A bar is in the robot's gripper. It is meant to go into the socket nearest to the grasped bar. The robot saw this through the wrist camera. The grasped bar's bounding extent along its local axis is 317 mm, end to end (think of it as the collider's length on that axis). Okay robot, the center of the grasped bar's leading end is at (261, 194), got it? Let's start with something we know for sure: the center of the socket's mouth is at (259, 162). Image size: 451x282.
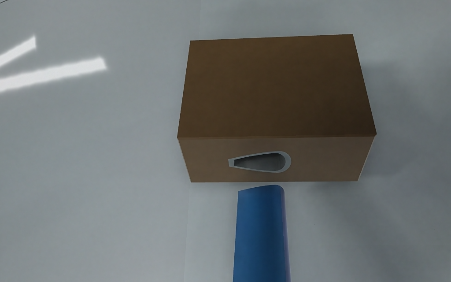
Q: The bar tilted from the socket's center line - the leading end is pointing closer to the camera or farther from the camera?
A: farther

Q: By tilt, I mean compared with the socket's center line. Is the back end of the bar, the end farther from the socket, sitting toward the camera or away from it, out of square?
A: Toward the camera

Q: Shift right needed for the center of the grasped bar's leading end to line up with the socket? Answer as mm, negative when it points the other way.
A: -0.3

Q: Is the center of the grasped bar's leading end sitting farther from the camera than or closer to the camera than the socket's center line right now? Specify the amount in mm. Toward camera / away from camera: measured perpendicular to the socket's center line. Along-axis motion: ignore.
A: 1.6 mm farther

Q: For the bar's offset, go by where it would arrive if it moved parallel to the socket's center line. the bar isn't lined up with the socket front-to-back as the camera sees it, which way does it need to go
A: forward, toward the camera

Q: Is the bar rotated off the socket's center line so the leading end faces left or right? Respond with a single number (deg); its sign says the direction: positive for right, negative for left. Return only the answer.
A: +0.5

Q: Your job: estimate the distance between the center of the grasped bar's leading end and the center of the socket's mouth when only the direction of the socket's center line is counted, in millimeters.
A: 9.7

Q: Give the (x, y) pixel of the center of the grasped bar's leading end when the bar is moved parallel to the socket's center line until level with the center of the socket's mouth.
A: (260, 165)
